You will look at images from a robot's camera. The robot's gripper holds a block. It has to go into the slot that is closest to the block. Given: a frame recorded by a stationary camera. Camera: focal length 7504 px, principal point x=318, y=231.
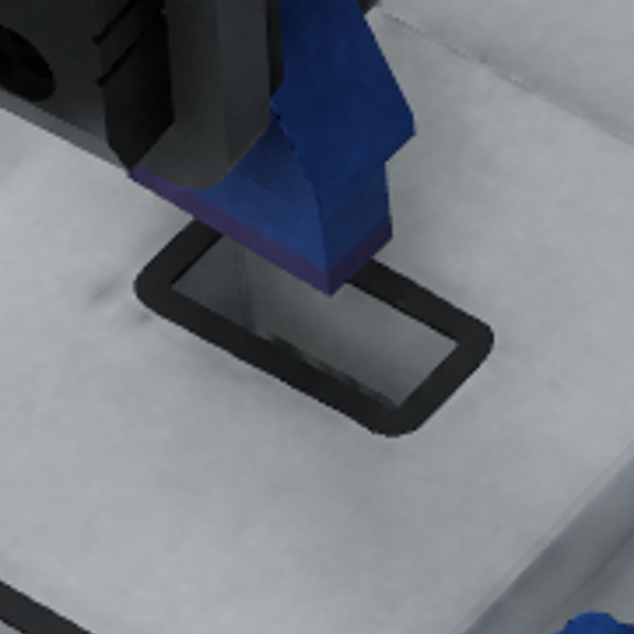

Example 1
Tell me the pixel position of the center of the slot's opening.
x=313, y=313
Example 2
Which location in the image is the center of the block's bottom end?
x=259, y=208
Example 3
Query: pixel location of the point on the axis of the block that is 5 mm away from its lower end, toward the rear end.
x=252, y=159
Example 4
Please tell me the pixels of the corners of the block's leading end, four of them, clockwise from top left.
x=126, y=178, x=190, y=118, x=394, y=238, x=331, y=299
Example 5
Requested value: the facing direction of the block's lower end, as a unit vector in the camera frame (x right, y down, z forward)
[0.09, 0.65, 0.76]
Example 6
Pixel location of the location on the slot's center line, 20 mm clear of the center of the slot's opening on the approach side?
x=290, y=114
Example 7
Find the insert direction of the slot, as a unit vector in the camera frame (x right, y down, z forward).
[0.08, 0.66, 0.75]
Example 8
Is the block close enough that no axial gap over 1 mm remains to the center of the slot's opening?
No
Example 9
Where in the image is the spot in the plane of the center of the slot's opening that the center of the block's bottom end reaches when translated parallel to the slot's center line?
x=271, y=298
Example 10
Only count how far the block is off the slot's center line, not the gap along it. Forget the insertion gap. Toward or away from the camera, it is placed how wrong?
Too far away from the camera
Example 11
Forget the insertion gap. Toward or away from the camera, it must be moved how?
Toward the camera
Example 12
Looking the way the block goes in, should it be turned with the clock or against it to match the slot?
Against it
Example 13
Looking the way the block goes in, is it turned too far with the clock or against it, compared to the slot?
With it
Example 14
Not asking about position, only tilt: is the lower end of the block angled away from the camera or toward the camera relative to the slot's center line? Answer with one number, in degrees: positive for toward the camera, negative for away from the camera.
-0.8
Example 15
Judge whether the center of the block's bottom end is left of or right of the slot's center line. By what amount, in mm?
Left, 2.7 mm
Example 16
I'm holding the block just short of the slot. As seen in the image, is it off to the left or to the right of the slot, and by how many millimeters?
To the left, 2.7 mm
